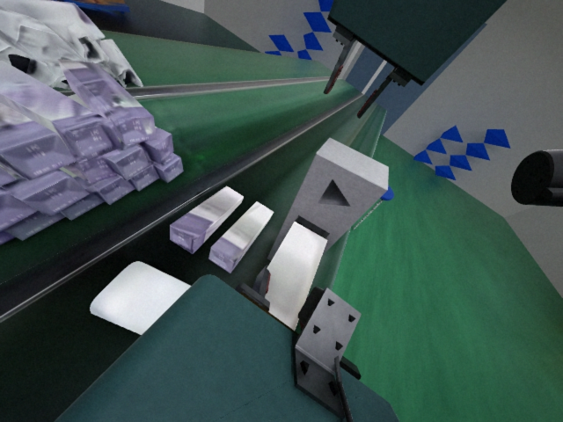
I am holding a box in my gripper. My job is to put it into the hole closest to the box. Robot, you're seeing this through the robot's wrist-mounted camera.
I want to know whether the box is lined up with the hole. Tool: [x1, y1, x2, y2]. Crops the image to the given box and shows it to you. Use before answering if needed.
[220, 140, 390, 310]
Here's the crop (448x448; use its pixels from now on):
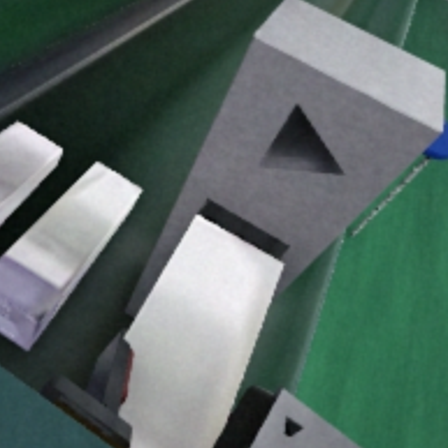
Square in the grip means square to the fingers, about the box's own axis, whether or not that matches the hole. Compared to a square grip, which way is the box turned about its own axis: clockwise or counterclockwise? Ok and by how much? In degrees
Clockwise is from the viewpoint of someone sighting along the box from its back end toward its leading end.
counterclockwise, 14°
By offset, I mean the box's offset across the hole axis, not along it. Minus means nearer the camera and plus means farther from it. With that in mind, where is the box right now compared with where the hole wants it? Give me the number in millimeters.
-3.3 mm
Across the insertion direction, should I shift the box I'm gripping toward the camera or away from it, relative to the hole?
I should shift it away from the camera.
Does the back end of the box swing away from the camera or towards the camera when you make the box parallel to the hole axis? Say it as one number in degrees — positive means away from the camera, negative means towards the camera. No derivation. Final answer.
-4
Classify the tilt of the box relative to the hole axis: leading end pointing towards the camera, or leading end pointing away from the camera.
towards
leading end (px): (225, 259)
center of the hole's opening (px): (231, 244)
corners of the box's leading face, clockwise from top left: (196, 214), (284, 263), (250, 300), (174, 256)
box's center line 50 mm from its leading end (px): (186, 338)
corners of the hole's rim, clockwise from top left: (206, 197), (290, 246), (254, 286), (181, 243)
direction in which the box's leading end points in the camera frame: [0.45, -0.63, 0.63]
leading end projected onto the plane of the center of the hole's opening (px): (234, 241)
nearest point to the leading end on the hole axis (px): (222, 262)
